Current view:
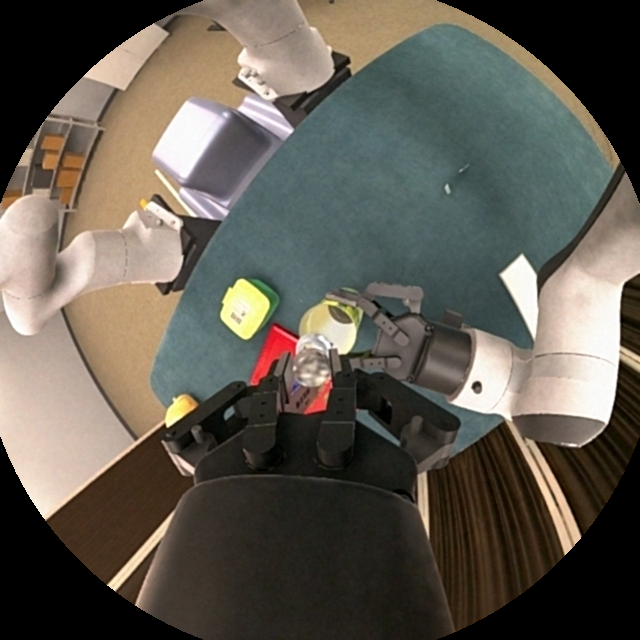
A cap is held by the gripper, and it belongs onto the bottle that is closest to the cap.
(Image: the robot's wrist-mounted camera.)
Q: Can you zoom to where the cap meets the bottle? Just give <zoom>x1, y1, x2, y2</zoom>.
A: <zoom>250, 310, 350, 410</zoom>
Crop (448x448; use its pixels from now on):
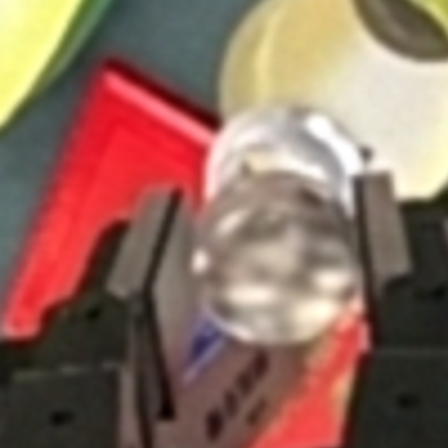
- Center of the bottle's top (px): (269, 206)
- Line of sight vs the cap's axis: 32 deg
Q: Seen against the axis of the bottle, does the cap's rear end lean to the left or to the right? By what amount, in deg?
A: Right, 16 deg
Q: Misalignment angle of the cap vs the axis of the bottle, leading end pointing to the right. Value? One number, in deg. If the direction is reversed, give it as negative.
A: -16
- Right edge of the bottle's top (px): (336, 213)
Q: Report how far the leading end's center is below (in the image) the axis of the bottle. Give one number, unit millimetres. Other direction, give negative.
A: 1
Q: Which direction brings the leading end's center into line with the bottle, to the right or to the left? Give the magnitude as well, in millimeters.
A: Left, 5 mm
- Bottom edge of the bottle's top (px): (271, 266)
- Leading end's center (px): (275, 240)
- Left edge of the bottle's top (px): (205, 198)
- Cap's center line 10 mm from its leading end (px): (274, 272)
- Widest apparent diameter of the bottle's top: 136 px
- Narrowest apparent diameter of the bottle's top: 118 px
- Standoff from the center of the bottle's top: 13 mm
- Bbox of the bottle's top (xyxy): [206, 142, 335, 266]
